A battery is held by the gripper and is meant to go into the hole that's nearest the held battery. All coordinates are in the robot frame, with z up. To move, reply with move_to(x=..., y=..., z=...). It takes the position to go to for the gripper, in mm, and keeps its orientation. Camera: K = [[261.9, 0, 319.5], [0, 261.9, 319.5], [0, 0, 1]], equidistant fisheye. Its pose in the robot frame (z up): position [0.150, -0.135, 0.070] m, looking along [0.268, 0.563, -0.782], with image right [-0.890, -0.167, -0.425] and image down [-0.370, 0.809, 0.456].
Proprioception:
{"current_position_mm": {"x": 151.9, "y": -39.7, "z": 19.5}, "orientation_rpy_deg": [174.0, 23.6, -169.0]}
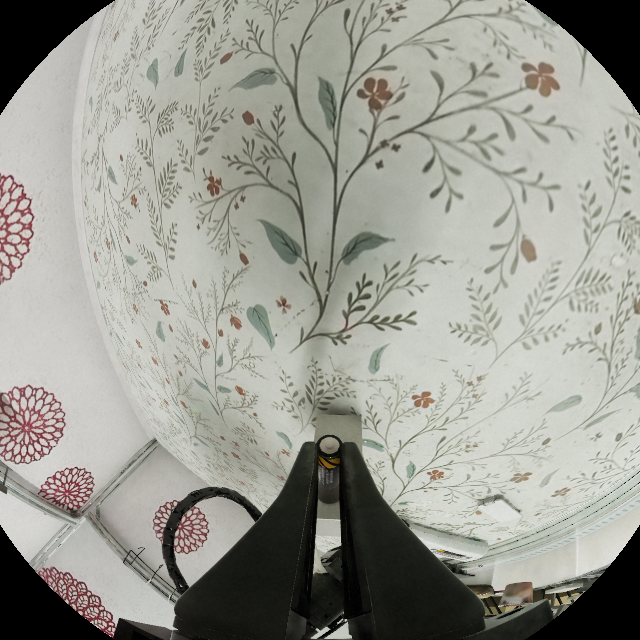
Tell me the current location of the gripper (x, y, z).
{"x": 151.9, "y": -39.7, "z": 19.5}
